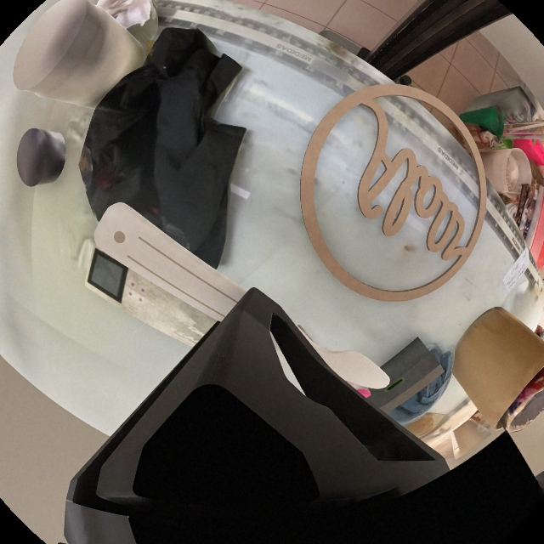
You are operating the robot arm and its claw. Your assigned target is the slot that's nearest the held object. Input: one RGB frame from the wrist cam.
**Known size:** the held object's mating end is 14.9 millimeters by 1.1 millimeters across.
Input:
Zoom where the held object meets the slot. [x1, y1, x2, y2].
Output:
[350, 340, 450, 440]
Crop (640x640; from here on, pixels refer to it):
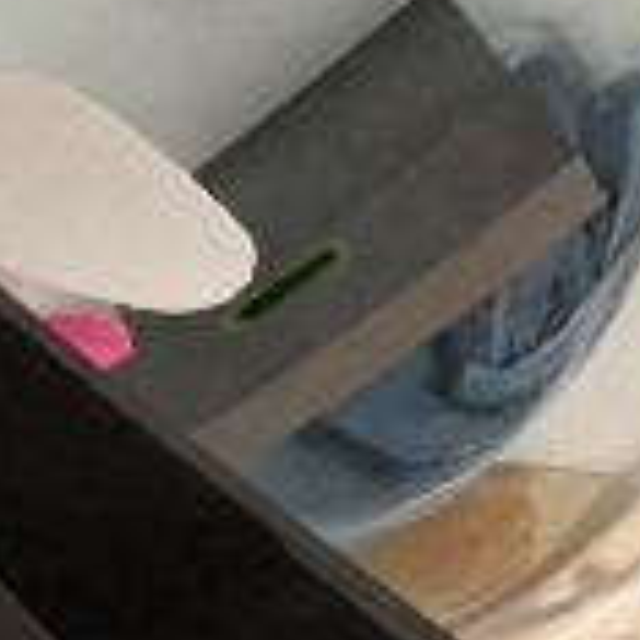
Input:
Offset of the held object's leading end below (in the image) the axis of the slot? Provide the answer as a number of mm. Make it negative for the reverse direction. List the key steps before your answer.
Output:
Leading end at (235, 288), slot at (286, 286)
Gap along the axis ≈ 34.4 mm
Pushed straight in, it lands at (320, 338)
Its miss has a component of 61.6 px toward the bottom of the picture
Scale that way ≈ 6.7 px/mm
Offset = 61.6 / 6.7 = 9.2 mm
Answer: +9.2
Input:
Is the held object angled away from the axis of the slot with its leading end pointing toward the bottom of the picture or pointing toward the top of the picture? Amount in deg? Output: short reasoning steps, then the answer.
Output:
Leading end at (235, 288)
50 mm back along its center line: (46, 192)
If it were straight, that would be at (47, 178)
The difference has a component of 12.3 px toward the bottom of the picture
At about 9.62 px/mm, that's 12.3 / 9.62 = 1.3 mm
Its rear end leans asin(1.3 / 50) = 1° that way, so its leading end points toward the top of the picture
Answer: 1° up
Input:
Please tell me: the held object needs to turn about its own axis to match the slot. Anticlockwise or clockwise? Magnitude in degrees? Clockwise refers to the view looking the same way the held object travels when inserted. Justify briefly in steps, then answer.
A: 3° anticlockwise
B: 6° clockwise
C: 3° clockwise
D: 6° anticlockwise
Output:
Across its leading end, its midline runs from (214, 306) to (255, 271)
Matched to the slot, that would run from (212, 304) to (257, 273)
So it's rolled about 6° anticlockwise
Answer: B
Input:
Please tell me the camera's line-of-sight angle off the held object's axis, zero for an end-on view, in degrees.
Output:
24
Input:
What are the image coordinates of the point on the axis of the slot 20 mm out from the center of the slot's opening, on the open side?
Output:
(237, 255)
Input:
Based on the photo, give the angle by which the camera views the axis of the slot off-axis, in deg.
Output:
23
